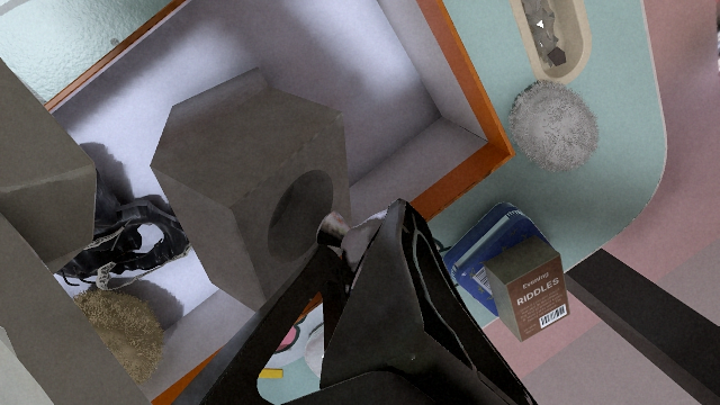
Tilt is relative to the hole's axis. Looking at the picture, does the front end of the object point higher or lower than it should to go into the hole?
higher
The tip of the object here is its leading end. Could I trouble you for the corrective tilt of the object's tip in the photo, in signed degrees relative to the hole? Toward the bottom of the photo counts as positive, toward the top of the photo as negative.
+2°
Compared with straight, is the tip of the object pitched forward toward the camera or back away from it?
The tip is pitched forward toward the camera.
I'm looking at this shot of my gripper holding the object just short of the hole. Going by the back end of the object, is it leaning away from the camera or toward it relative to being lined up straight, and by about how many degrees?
Away from the camera, 7°
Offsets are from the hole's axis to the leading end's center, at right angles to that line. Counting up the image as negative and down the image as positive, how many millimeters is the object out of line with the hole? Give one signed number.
-1 mm
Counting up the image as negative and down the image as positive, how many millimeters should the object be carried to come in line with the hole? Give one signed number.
+1 mm
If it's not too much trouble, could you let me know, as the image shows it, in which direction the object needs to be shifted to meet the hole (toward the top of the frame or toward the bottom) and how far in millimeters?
Toward the bottom of the frame, 1 mm
